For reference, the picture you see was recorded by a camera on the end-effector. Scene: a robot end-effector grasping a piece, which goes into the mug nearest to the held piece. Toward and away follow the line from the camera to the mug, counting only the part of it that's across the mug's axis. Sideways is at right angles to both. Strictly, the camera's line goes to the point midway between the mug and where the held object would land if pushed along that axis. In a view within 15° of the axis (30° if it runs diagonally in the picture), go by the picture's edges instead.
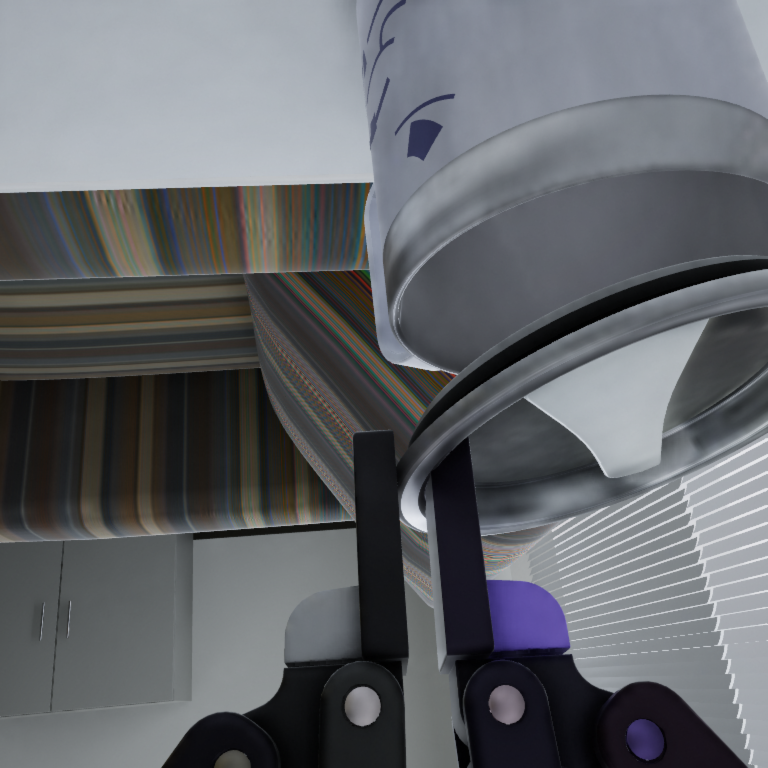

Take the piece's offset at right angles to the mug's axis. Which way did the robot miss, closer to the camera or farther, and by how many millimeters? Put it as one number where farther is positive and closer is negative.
-10.2 mm

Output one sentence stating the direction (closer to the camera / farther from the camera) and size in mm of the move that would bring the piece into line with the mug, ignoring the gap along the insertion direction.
Move it 10.2 mm farther from the camera.

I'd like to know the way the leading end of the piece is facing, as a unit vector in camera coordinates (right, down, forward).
[-0.28, -0.84, 0.46]

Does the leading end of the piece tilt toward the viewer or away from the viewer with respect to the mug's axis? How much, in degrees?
Away, 2°

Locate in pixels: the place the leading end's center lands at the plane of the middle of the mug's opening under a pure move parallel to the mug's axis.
(580, 280)

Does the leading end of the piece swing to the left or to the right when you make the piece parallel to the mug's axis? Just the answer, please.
Right

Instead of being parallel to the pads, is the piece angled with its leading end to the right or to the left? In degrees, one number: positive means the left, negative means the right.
13

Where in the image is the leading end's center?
(605, 390)

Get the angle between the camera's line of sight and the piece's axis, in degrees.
69°

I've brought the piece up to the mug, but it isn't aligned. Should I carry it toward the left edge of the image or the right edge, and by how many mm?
The right edge, 1.4 mm

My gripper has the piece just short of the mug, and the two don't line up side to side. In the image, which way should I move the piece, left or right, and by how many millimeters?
Right, 1.4 mm

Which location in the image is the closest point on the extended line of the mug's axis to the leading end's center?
(616, 405)
